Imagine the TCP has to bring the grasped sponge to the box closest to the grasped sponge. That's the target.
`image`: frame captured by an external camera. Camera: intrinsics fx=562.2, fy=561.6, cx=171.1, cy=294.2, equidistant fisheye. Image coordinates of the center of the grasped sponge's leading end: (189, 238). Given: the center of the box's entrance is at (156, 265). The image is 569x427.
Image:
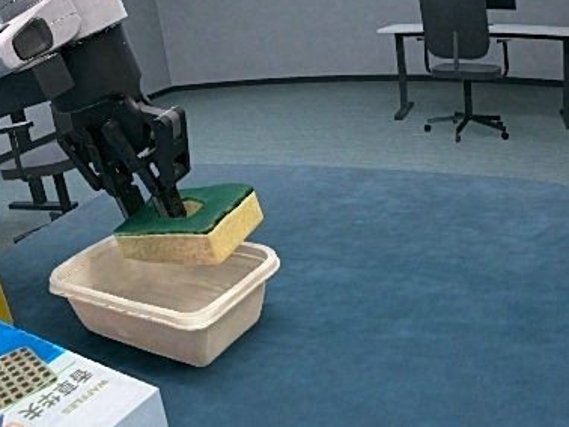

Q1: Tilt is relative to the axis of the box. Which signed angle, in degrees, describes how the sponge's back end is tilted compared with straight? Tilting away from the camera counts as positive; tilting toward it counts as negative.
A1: -3.6°
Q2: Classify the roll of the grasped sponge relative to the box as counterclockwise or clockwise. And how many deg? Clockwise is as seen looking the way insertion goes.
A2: 0.1 deg clockwise
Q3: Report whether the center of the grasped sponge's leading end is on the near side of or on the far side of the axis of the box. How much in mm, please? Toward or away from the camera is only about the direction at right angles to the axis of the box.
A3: Hard to tell from this view: probably between 2.0 mm to the near side and 11.0 mm to the far side. A closer look or another angle would help.
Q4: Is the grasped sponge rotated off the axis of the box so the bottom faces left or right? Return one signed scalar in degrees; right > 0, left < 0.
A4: 11.7
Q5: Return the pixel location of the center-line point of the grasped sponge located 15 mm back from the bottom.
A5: (183, 223)
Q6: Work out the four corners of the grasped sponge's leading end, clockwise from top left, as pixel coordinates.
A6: (117, 260), (168, 215), (266, 216), (218, 269)
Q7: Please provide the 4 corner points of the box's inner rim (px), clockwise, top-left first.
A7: (46, 278), (131, 229), (276, 252), (193, 318)
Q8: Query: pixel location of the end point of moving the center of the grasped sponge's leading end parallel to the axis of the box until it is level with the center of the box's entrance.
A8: (193, 257)
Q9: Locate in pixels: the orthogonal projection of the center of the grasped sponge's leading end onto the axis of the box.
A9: (153, 246)
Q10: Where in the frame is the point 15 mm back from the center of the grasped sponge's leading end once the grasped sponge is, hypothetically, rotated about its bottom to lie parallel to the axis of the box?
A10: (186, 222)
